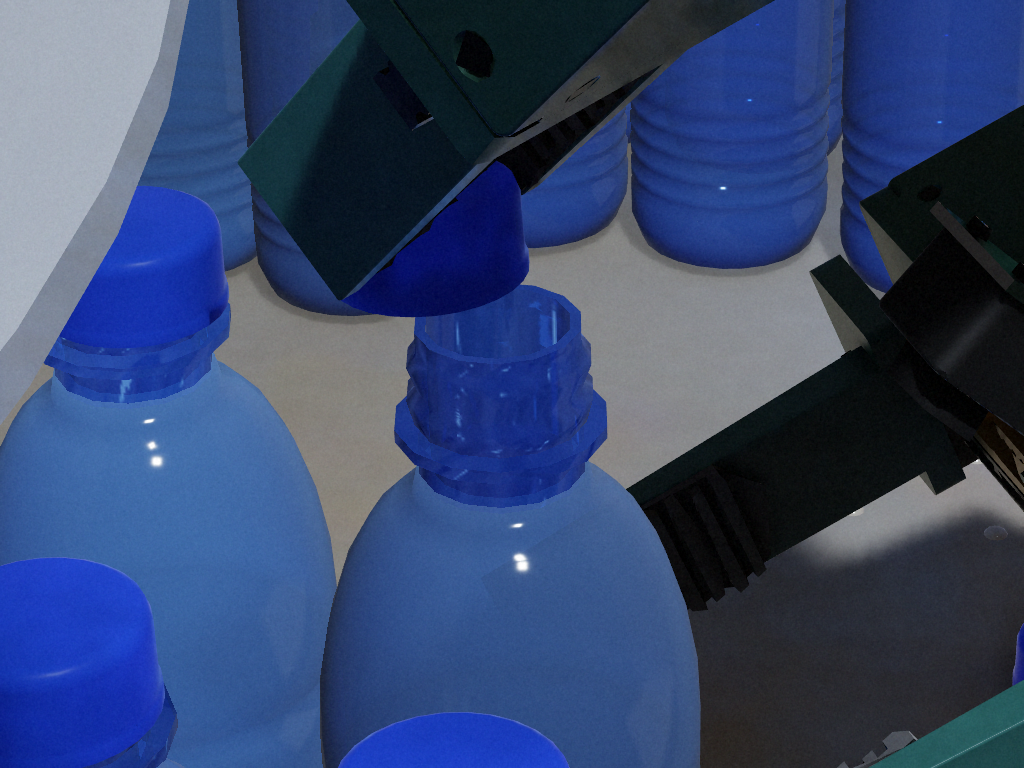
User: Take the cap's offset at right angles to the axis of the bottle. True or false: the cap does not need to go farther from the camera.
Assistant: True

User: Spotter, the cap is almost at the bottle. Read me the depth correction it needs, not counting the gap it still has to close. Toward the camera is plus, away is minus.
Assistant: +10.7 mm

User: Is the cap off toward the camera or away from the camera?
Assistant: away from the camera

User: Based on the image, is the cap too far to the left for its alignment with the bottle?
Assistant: Yes

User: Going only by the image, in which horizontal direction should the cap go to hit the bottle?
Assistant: Rightward

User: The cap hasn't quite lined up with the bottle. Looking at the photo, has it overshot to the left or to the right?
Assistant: It has overshot to the left.

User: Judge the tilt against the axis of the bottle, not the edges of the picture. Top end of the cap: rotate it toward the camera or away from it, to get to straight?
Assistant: Toward

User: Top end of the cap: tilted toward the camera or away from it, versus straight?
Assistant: Away

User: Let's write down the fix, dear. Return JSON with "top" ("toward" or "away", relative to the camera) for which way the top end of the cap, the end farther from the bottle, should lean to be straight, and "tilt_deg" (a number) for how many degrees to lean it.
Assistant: {"top": "toward", "tilt_deg": 2}

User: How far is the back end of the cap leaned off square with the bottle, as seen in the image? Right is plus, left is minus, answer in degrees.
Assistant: -3°

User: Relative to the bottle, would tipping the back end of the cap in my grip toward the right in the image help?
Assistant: Yes
